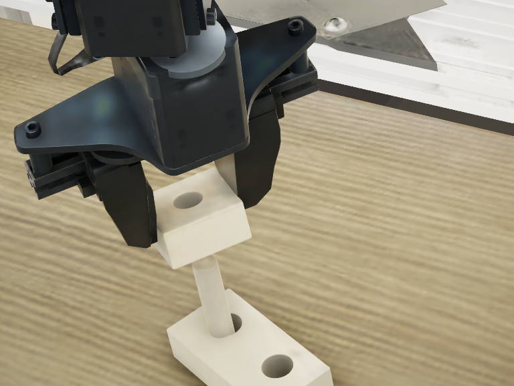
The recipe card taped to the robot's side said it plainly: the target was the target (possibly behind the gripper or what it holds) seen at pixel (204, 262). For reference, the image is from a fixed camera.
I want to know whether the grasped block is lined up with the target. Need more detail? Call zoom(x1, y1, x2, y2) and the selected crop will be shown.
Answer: zoom(150, 170, 300, 320)
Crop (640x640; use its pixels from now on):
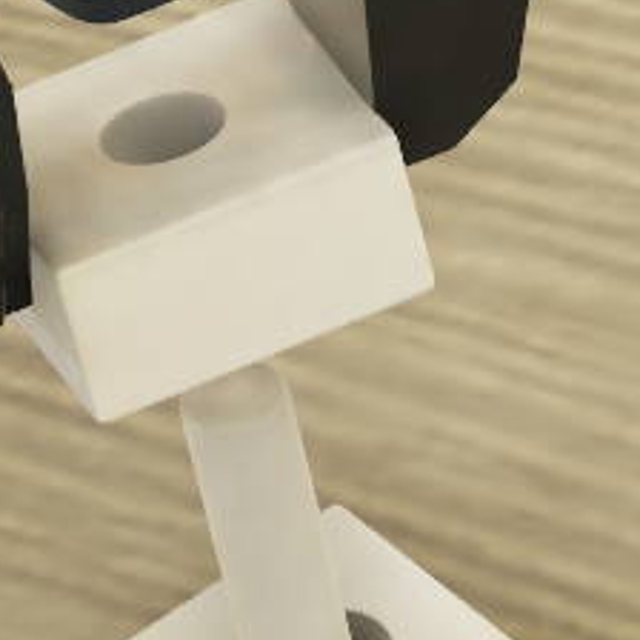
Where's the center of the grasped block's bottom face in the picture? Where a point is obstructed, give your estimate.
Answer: (208, 281)
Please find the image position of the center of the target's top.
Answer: (231, 393)
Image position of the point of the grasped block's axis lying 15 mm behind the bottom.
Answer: (164, 127)
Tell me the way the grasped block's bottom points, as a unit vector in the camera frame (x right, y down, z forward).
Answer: [0.22, 0.83, 0.51]
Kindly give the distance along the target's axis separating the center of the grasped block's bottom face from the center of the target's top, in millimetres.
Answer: 16.2 mm
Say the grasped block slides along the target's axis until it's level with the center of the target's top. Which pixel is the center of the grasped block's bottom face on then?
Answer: (244, 424)
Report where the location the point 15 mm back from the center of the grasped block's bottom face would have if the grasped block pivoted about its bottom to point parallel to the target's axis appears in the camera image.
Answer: (173, 145)
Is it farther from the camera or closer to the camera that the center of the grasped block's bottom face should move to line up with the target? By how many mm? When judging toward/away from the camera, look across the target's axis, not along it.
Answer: Farther, 3.9 mm
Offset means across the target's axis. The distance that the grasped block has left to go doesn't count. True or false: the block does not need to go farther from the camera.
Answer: False
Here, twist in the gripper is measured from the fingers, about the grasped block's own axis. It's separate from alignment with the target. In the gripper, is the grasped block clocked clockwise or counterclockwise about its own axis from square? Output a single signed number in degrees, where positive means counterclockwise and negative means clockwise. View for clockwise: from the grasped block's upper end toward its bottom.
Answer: 1
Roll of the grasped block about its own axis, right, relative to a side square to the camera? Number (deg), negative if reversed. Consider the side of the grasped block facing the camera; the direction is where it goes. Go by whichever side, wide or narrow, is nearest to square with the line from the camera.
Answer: 12
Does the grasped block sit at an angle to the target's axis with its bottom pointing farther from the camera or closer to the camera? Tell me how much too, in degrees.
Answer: Closer, 11°
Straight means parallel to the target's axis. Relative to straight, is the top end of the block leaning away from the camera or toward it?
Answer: It leans 11 degrees away from the camera.
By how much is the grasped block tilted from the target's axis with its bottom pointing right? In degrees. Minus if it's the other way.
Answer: 1
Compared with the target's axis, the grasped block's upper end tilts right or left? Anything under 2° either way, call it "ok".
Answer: ok
